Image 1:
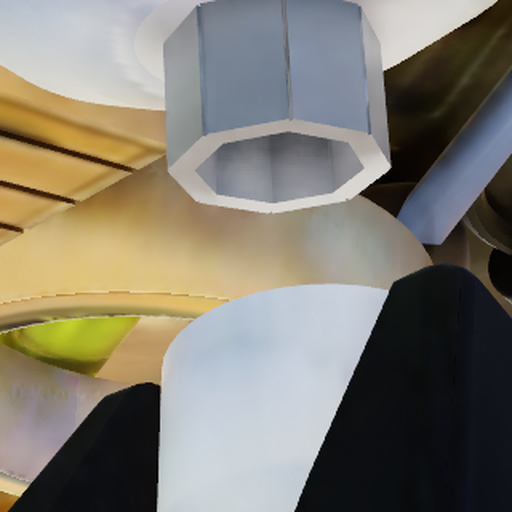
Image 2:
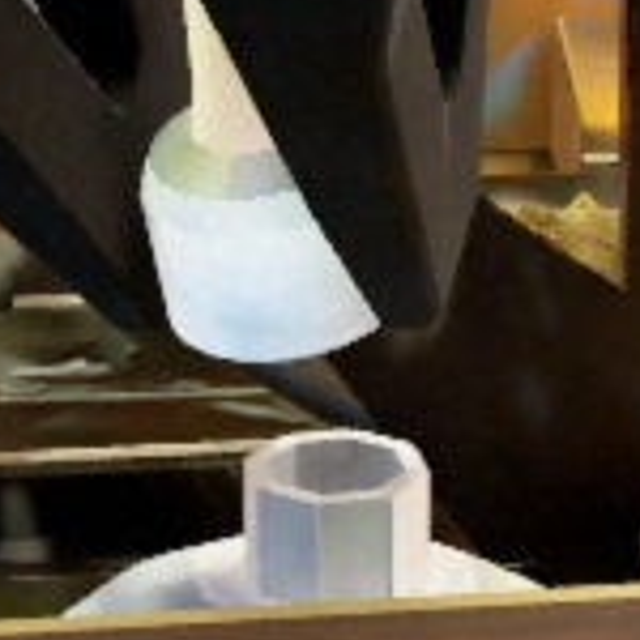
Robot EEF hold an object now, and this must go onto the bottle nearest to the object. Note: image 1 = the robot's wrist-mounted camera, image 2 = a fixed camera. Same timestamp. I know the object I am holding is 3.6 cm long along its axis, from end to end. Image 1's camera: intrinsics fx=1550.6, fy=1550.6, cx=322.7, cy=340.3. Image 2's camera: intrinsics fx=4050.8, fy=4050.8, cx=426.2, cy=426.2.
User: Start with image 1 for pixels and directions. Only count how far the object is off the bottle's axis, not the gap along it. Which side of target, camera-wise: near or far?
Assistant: Near.

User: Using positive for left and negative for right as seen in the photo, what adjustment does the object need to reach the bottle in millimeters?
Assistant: +1.5 mm

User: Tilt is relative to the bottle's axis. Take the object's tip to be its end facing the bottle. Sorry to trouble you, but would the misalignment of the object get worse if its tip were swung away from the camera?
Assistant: Yes

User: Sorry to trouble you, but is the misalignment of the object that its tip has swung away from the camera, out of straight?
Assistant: Yes

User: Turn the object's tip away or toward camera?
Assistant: toward

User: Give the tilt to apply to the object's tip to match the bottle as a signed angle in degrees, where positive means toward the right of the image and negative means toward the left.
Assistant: -2°

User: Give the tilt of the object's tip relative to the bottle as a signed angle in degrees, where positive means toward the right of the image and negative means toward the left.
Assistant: +2°
